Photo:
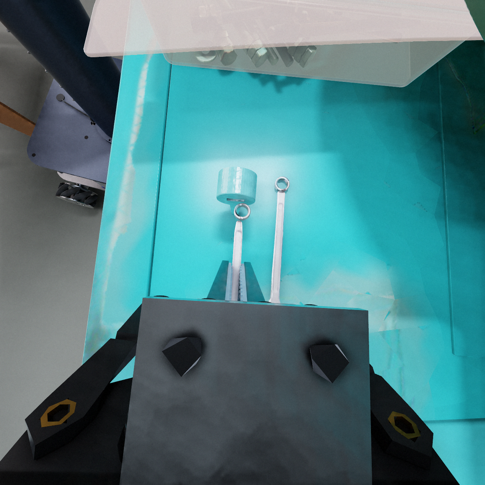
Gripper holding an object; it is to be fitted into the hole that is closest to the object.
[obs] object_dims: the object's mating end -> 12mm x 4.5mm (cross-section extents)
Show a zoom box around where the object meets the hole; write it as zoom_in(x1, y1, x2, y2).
zoom_in(200, 170, 300, 270)
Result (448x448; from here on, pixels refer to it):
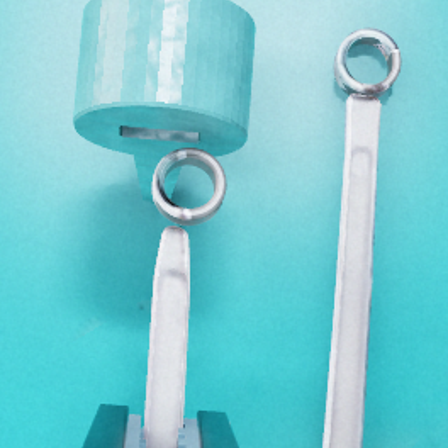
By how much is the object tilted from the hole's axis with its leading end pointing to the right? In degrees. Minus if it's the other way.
-1
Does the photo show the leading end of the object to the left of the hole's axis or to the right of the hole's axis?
right
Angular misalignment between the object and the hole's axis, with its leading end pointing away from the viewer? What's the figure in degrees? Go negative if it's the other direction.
+5
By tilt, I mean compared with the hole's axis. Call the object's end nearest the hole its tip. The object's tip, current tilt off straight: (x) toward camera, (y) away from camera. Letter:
y
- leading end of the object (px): (191, 151)
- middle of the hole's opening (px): (160, 134)
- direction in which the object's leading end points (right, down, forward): [0.06, -0.98, 0.19]
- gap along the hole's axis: 2.4 mm
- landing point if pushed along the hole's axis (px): (192, 137)
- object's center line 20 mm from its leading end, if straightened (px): (181, 271)
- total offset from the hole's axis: 5.3 mm
